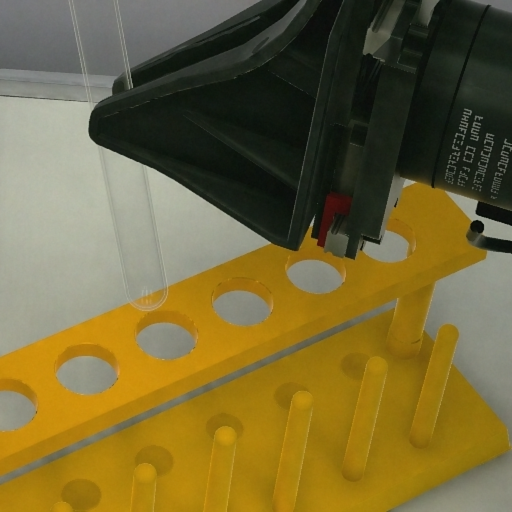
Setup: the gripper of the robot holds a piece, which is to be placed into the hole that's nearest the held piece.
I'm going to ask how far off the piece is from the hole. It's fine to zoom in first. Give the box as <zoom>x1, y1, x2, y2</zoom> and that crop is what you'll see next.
<zoom>30, 190, 290, 450</zoom>
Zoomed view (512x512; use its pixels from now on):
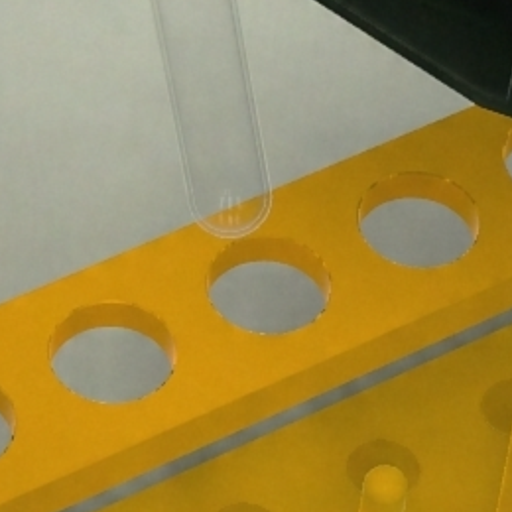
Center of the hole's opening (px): (268, 283)
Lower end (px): (235, 228)
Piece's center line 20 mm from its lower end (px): (219, 139)
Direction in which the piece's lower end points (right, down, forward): [0.11, 0.79, 0.60]
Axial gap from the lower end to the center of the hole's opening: 9.8 mm
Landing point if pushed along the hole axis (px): (232, 263)
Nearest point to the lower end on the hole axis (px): (272, 249)
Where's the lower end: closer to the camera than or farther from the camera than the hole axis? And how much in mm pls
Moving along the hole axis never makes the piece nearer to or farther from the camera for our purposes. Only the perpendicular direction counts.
3.9 mm farther
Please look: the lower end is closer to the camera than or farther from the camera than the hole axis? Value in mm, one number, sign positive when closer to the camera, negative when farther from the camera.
-3.9
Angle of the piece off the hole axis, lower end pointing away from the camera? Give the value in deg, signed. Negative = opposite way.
-12
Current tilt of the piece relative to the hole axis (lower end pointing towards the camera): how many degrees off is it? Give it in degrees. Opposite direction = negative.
12
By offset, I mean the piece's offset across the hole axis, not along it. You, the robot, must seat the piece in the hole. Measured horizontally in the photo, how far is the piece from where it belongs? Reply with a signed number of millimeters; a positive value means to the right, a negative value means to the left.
-6.7 mm
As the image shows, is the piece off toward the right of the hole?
No
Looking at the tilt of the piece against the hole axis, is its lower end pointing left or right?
Right
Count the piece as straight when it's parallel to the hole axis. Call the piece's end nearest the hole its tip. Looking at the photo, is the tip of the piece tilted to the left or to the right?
To the right.
